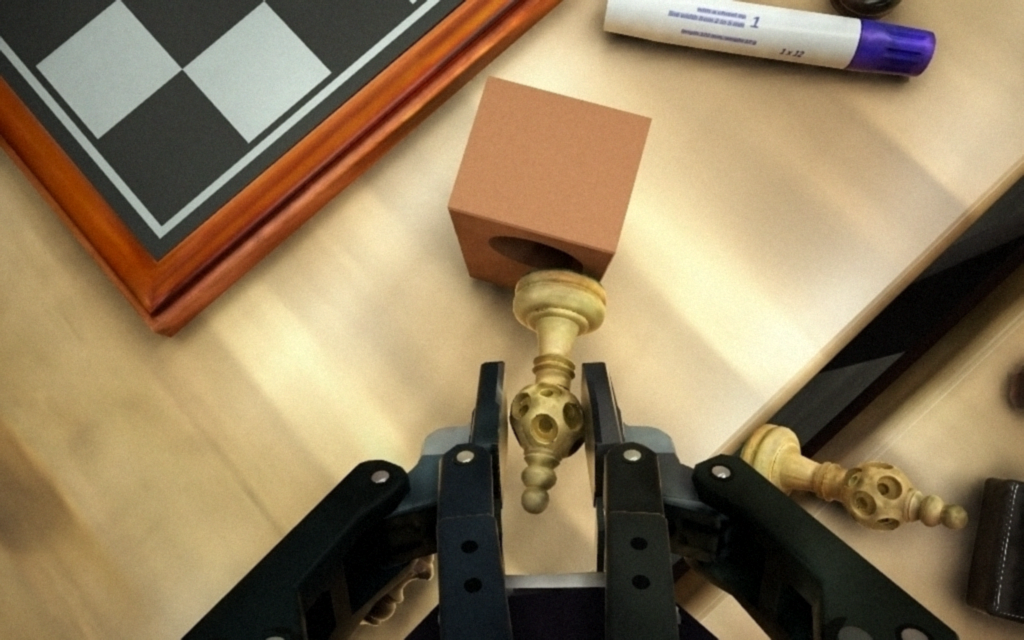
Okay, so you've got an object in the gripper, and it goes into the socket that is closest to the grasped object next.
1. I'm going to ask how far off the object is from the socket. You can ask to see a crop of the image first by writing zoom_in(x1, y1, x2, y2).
zoom_in(310, 170, 780, 640)
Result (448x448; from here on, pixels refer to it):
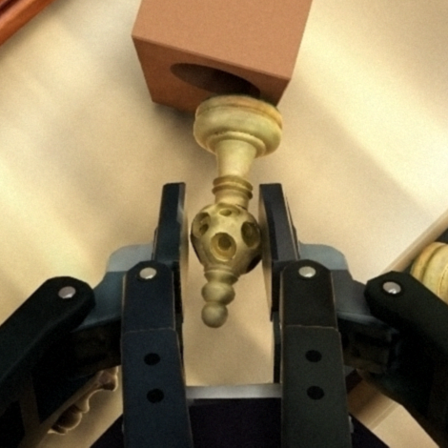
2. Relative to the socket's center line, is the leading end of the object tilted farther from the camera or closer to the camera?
Farther
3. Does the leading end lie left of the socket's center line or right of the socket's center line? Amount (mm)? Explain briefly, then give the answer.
Leading end at [239, 114], socket at [214, 81]
Gap along the axis ≈ 5.2 mm
Pushed straight in, it lands at [243, 99]
Its miss has a component of 33.2 px right
Scale that way ≈ 3.21 px/mm
Offset = 33.2 / 3.21 = 10.3 mm
Final answer: 10.3 mm right
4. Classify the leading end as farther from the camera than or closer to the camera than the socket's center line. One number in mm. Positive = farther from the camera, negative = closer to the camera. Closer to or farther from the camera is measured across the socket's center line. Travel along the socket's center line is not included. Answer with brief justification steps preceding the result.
Leading end at [239, 114], socket at [214, 81]
Gap along the axis ≈ 5.2 mm
Pushed straight in, it lands at [243, 99]
Its miss has a component of 9.0 px farther from the camera
Scale that way ≈ 0.76 px/mm
Offset = 9.0 / 0.76 = 11.8 mm
Final answer: 11.8
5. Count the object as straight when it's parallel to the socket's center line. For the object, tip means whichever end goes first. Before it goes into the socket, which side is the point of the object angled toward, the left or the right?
It's angled toward the left.
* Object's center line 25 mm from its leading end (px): [231, 186]
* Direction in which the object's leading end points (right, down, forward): [0.13, -0.89, 0.43]
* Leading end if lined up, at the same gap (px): [209, 97]
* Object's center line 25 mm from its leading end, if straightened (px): [218, 189]
